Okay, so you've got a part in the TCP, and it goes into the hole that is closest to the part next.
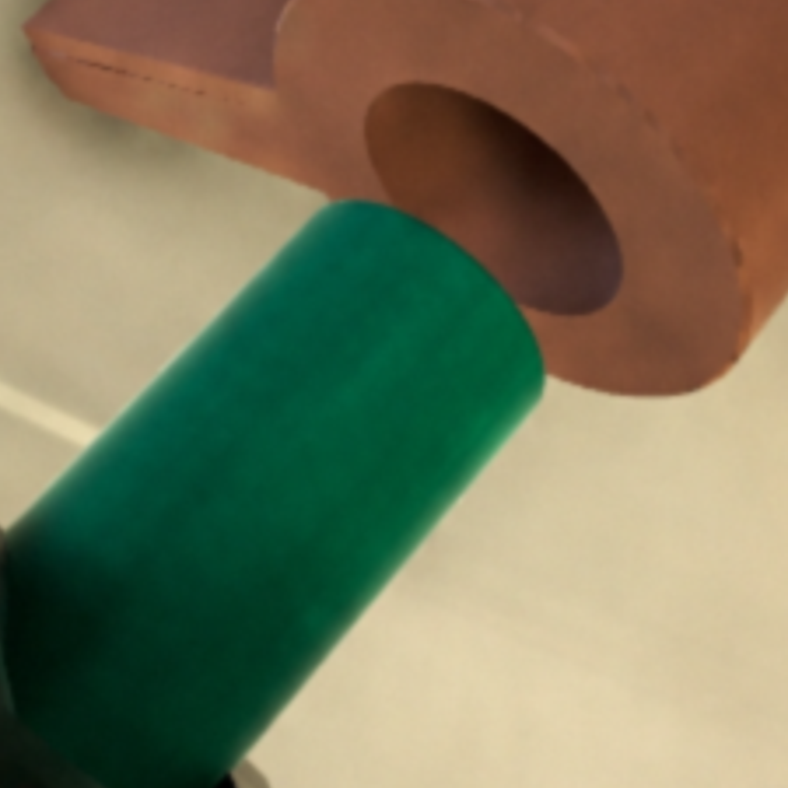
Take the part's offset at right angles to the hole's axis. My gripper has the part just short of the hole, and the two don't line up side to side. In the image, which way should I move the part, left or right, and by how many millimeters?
Left, 2.2 mm

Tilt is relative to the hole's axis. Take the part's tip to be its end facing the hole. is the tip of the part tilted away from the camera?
yes

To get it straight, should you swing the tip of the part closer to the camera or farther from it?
closer

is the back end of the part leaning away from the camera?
no

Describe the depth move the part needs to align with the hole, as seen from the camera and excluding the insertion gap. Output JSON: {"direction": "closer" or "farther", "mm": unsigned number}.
{"direction": "farther", "mm": 3.8}
